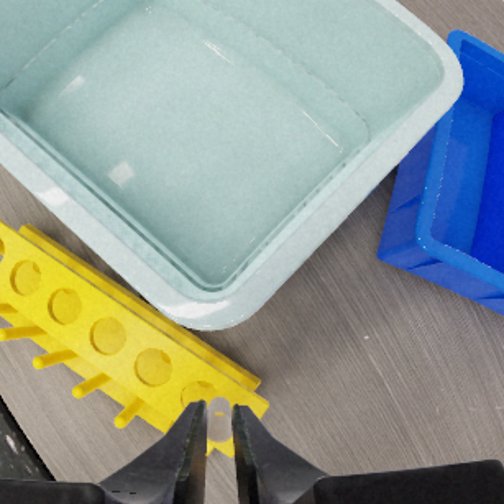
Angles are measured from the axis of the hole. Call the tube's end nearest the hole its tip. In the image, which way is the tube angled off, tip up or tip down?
Tip down

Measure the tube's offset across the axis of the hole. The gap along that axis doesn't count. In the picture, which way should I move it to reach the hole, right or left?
left

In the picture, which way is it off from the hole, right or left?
right

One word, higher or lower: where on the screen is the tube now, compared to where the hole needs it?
lower
